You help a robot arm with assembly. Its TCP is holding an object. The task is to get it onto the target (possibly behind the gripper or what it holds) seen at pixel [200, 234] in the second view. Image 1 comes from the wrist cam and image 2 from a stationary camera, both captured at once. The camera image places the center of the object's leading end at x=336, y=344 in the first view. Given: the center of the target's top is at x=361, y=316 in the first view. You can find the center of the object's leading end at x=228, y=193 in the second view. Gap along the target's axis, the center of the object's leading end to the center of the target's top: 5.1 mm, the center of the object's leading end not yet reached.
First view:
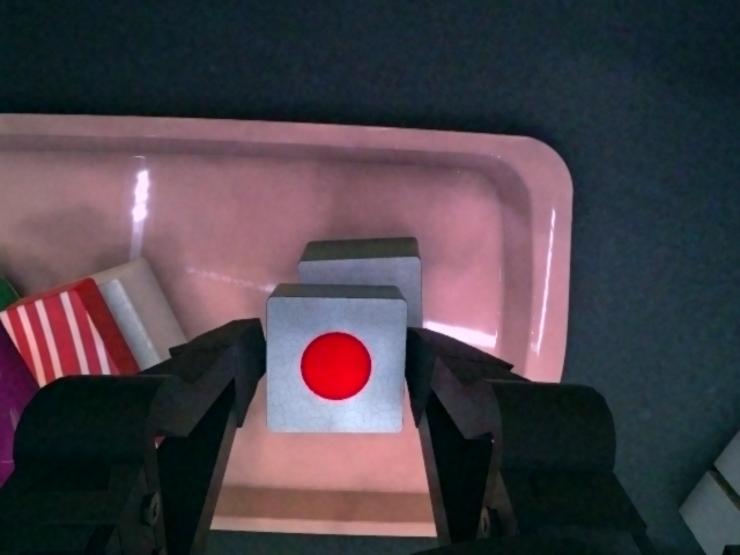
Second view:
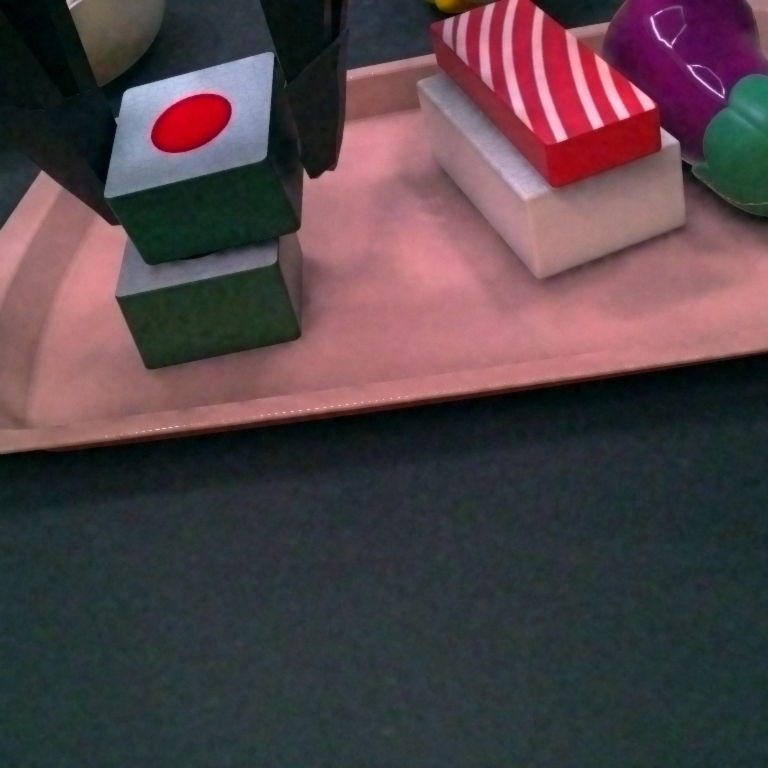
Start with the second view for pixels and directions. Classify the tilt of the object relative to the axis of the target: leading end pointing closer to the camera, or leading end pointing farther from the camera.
Farther
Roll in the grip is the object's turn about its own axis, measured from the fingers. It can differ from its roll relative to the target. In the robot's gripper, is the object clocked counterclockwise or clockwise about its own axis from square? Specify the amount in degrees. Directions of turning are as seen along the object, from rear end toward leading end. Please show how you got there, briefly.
Across its leading end, its midline runs from x=153, y=211 to x=304, y=175
Square in the fingers, that would run from x=154, y=211 to x=304, y=175
So it's rolled about 0°
So: 0°
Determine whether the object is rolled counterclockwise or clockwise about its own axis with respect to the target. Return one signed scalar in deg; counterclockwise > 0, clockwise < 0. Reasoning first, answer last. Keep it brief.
Across its leading end, its midline runs from x=153, y=211 to x=304, y=175
Matched to the target, that would run from x=153, y=216 to x=304, y=170
So it's rolled about 5° clockwise
So: -5
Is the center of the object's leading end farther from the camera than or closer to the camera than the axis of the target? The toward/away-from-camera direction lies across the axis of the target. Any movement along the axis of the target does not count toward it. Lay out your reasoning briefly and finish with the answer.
The second view: leading end at x=228, y=193, target at x=200, y=234
The first view: leading end at x=336, y=344, target at x=361, y=316
Let g be the gap along the axis, d the offset away from the second view's camera, and s the offset to the right in the second view
s ≈ 9.0 mm
In the second view it looks 6.6 mm out along the axis: 0.88 g + 0.48 d - 0.01 s = 6.6
In the first view it looks 9.1 mm out along the axis: 0.41 g + 0.85 d + 0.34 s = 9.1
Solving: g = 5.1 mm, d = 4.7 mm
So: Farther
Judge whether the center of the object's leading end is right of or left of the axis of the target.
Right
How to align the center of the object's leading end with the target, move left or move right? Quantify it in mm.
Left, 9.0 mm
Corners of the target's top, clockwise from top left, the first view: x=295, y=260, x=421, y=255, x=424, y=369, x=306, y=372
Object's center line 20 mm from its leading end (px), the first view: x=336, y=365
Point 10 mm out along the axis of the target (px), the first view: x=360, y=331
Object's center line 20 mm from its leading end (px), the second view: x=193, y=126
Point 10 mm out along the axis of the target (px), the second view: x=186, y=196
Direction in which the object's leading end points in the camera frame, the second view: [0.29, 0.61, 0.74]
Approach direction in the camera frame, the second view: [0.21, 0.76, 0.61]
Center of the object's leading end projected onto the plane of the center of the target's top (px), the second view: x=234, y=212
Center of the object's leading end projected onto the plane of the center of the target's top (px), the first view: x=338, y=337
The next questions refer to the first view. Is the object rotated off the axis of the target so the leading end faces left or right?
Left
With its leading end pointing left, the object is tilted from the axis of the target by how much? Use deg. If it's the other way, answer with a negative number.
3
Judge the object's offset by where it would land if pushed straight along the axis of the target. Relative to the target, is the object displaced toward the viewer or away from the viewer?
Away from the viewer
